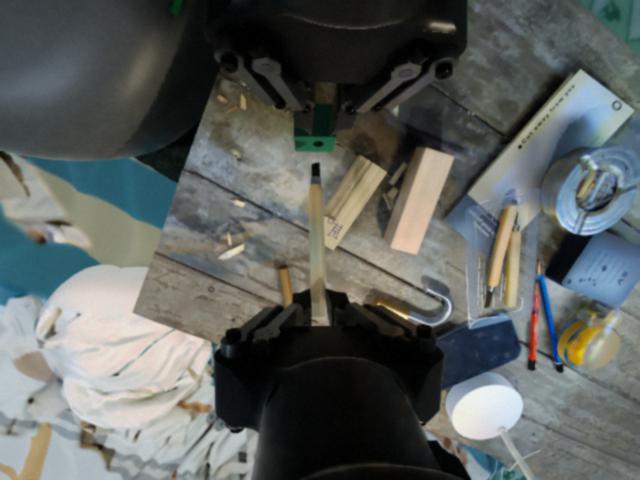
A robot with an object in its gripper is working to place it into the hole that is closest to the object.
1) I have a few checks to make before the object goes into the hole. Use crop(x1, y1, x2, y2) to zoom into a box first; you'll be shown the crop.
crop(260, 110, 360, 210)
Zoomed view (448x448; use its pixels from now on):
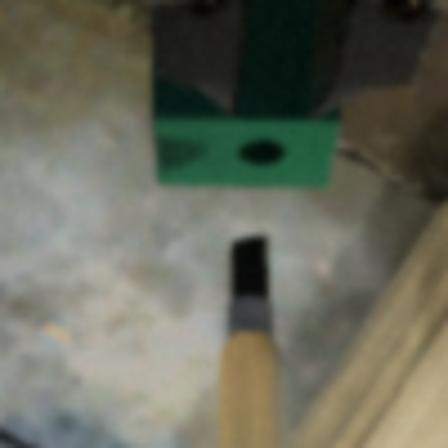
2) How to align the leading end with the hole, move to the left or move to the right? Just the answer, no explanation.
right
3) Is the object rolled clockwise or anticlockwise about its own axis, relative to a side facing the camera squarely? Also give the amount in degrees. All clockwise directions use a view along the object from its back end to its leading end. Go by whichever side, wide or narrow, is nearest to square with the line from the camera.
Unclear from this view: probably between 0° and 46° anticlockwise. I'd look again from closer, or from another side.
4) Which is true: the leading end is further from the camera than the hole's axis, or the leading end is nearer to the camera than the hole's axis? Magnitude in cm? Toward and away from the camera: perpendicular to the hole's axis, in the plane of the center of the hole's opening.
0.24 cm nearer
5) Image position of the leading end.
(249, 236)
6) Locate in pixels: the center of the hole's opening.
(261, 152)
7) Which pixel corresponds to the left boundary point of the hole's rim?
(237, 153)
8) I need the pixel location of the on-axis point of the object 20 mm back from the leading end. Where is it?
(251, 336)
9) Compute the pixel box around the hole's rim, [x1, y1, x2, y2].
[237, 140, 286, 164]
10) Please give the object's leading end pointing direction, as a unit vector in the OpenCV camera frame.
[-0.02, -0.98, 0.19]
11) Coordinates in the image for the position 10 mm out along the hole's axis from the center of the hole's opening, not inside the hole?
(262, 200)
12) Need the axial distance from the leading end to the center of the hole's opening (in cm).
1.84
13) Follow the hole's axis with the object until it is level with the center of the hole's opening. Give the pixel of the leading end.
(248, 146)
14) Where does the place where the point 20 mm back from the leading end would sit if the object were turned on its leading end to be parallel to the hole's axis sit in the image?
(250, 337)
